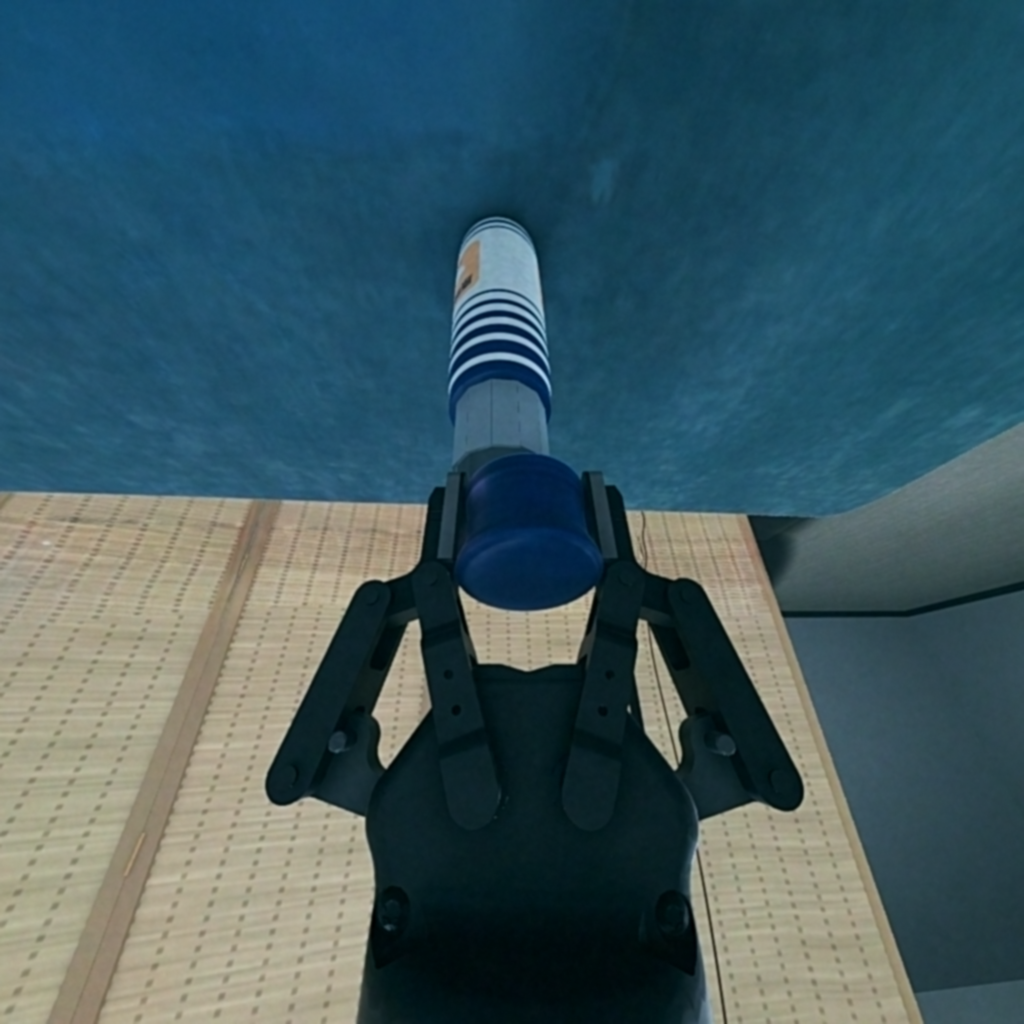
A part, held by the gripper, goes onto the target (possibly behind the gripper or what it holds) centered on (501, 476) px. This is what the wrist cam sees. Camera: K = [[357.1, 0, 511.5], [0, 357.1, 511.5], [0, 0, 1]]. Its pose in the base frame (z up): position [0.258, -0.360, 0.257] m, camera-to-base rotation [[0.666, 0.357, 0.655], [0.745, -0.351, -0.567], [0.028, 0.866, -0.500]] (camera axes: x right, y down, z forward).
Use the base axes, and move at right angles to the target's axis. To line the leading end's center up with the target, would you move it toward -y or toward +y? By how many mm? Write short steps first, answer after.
Move to the right ≈ -9.0 mm, along [0.65, 0.76, 0.00]
Move away from the viewer ≈ -2.3 mm, along [0.76, -0.65, 0.00]
y: -9.0 × 0.76 + -2.3 × -0.65 = -5.3 mm
Answer: -y, 5.3 mm

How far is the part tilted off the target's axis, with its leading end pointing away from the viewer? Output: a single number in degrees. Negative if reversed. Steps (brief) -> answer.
If it were straight, the part would be seen about 58° from end-on
It's seen about 47° from end-on
Its back end leans 58 - 47 = 11° toward the viewer, so its leading end points away from the viewer
Answer: +11

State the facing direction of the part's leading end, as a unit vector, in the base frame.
[0.15, -0.13, -0.98]

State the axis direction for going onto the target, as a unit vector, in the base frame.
[0.00, 0.00, -1.00]

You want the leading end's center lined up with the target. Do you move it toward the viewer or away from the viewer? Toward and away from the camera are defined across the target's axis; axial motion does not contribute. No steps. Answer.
Toward

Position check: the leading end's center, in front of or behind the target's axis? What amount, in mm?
Behind, 2.3 mm

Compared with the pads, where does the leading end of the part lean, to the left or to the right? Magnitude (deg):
Left, 2°

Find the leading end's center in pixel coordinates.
(524, 498)

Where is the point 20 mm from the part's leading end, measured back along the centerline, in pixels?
(526, 538)

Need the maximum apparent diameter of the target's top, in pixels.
99 px

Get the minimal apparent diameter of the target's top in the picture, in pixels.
58 px

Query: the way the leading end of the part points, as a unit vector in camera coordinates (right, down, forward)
[-0.02, -0.75, 0.66]

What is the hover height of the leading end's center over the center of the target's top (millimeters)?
9.5 mm
